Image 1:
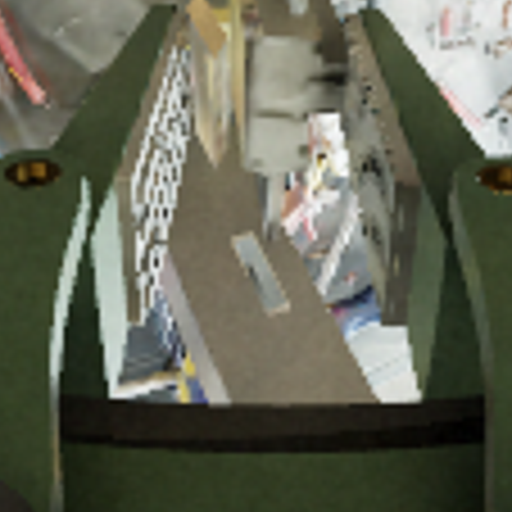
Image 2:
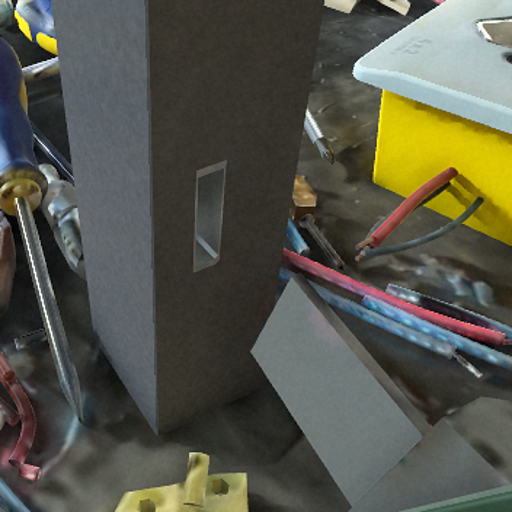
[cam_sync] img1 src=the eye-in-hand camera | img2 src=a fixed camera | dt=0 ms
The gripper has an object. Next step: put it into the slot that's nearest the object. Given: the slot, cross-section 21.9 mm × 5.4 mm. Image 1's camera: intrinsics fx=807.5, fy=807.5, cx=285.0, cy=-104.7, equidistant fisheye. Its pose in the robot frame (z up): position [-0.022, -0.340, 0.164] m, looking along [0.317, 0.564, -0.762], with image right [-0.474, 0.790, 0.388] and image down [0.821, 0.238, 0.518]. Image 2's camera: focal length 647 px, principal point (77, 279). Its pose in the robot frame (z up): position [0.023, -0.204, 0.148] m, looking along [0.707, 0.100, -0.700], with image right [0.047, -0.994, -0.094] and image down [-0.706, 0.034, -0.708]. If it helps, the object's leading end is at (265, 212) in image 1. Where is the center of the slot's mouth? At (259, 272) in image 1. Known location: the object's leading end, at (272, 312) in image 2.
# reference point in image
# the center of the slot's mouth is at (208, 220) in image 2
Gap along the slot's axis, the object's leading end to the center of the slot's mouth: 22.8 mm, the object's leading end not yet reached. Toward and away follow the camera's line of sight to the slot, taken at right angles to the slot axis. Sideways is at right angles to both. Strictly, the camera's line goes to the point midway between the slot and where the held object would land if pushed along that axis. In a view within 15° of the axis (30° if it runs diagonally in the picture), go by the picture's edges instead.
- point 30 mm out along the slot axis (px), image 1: (264, 206)
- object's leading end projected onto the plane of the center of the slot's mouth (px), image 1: (261, 261)
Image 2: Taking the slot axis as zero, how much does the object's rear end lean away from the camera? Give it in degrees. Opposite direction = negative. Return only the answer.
3
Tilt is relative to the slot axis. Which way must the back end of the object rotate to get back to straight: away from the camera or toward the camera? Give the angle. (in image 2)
Toward the camera, 3°
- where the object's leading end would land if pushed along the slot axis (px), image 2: (199, 235)
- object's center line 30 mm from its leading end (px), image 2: (396, 467)
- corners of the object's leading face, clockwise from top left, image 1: (255, 183), (264, 183), (277, 241), (267, 242)
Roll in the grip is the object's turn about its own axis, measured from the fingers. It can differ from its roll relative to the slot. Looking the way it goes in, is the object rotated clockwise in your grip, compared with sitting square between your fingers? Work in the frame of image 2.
No
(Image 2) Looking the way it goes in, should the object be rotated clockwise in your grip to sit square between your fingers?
Yes
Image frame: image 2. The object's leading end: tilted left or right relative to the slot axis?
right
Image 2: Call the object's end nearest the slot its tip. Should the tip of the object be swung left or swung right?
It should be swung left.
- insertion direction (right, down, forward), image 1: [-0.06, 0.84, 0.54]
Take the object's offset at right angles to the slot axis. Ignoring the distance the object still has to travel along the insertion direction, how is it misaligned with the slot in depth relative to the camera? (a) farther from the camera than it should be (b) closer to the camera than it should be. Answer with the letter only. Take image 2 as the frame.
a
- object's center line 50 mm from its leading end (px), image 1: (276, 44)
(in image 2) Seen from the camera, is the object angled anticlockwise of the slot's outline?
No
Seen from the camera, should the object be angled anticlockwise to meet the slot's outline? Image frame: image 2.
Yes
